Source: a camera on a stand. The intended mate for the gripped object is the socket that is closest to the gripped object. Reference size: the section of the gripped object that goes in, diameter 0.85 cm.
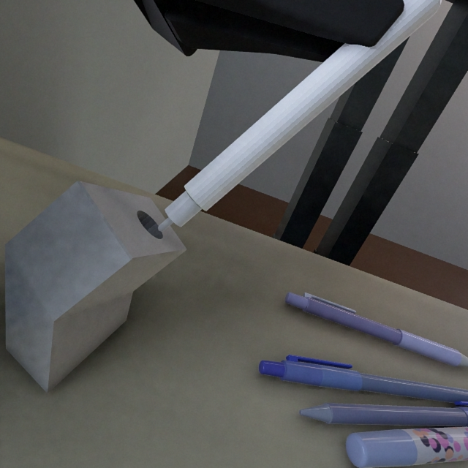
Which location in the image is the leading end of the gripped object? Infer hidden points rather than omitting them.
(159, 230)
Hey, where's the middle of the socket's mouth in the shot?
(150, 224)
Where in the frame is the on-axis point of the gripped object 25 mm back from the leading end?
(210, 185)
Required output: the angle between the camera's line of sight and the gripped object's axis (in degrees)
72
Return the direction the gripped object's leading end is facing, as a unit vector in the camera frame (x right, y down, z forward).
[-0.76, 0.63, 0.14]
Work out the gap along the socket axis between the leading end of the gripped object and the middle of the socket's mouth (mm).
1.8
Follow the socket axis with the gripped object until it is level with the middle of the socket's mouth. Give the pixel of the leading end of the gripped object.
(155, 233)
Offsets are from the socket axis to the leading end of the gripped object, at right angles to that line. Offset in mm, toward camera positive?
2.1 mm
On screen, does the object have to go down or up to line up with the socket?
Up
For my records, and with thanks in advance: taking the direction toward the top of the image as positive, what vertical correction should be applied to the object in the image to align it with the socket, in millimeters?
+3.6 mm
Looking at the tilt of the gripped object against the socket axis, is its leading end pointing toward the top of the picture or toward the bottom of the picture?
Down
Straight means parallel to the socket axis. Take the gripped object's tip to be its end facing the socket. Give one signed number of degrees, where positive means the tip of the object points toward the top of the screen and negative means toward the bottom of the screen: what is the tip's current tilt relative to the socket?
-2
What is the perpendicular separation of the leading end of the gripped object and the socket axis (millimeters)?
4.2
